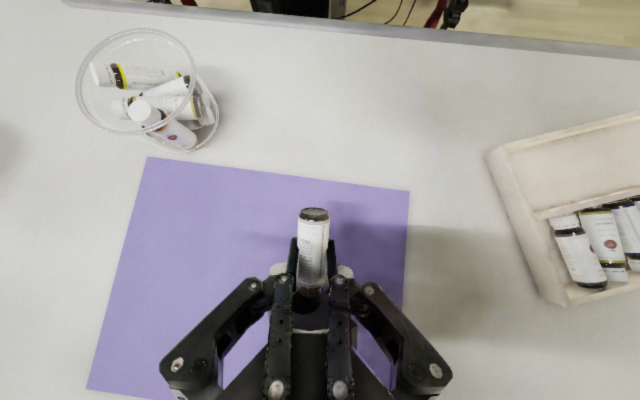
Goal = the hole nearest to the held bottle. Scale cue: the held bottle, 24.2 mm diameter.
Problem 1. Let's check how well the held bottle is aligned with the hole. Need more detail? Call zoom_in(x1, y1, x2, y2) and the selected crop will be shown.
zoom_in(240, 170, 410, 340)
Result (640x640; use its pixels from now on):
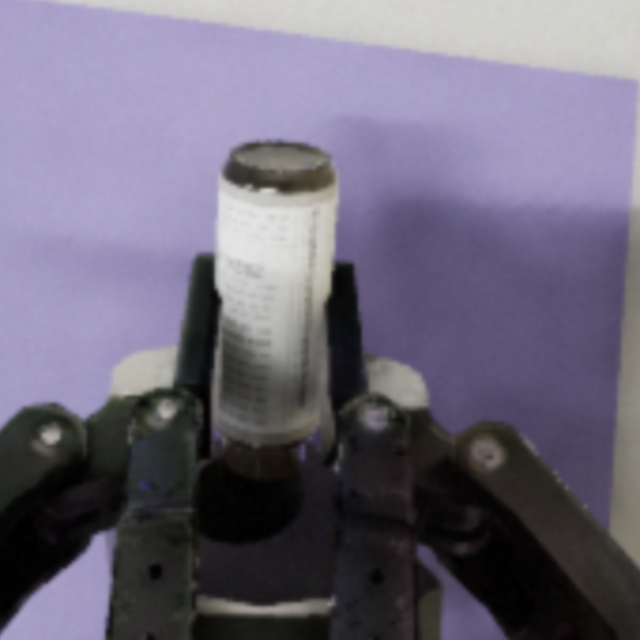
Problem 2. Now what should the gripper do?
Swing the held bottle's back end 6° left and 3° towards the camera, pivoting on its leading end. Shift the held bottle 5 mm left. Then push it straight in.
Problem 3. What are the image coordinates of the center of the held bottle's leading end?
[263, 452]
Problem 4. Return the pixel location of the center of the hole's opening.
[244, 494]
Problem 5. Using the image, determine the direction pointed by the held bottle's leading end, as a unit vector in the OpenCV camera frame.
[-0.06, 0.97, 0.25]
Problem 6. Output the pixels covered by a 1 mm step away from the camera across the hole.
3.3
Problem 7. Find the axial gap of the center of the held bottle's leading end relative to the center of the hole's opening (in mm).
12 mm
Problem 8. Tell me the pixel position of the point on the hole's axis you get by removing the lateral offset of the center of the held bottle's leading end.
[240, 452]
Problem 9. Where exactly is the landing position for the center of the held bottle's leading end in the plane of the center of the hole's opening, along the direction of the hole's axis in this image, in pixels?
[266, 493]
